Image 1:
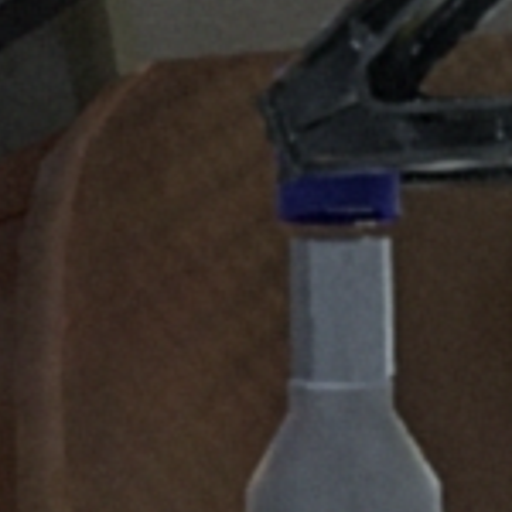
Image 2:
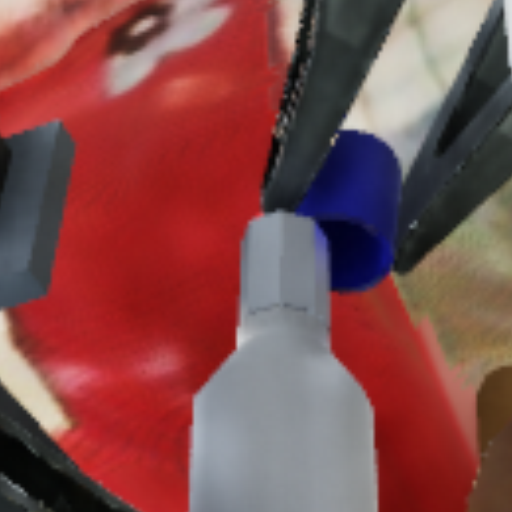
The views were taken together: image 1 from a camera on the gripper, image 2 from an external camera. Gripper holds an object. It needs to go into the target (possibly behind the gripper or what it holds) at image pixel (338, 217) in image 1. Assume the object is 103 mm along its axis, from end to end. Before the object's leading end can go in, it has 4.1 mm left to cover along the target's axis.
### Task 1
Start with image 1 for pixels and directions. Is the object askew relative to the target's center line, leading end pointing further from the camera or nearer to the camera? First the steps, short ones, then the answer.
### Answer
If it were straight, the object would be seen about 84° from end-on
It's seen about 93° from end-on
Its tail end leans 93 - 84 = 9° further from the camera, so its leading end points nearer to the camera
Final answer: Nearer
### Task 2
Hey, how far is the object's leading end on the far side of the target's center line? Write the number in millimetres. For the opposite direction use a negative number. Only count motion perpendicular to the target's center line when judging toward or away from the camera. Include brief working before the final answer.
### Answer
Image 1: leading end at (339, 238), target at (338, 217)
Image 2: leading end at (284, 241), target at (339, 254)
Let g be the gap along the axis, d the offset away from image 1's camera, and s the offset to the right in image 1
s ≈ 0.1 mm
In image 1 it looks 2.8 mm out along the axis: 0.99 g + 0.13 d = 2.8
In image 2 it looks -9.0 mm across the axis (right is positive): 0.9 d + 0.43 s = -9.0
Solving: g = 4.1 mm, d = -10.0 mm
Final answer: -10.0
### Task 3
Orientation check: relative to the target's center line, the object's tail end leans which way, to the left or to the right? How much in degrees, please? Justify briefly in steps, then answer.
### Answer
Leading end at (339, 238)
30 mm back along its center line: (345, 465)
If it were straight, that would be at (346, 470)
The difference has a component of 0.1 px to the left
At about 7.58 px/mm, that's 0.1 / 7.58 = 0.0 mm
Its tail end leans asin(0.0 / 30) = 0° that way
Final answer: 0°
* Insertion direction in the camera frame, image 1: [-0.02, -0.96, 0.28]
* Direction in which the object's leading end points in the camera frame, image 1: [-0.02, -0.99, 0.12]
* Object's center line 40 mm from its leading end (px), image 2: (285, 454)
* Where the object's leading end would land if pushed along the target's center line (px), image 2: (288, 224)
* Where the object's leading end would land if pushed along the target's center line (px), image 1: (339, 208)
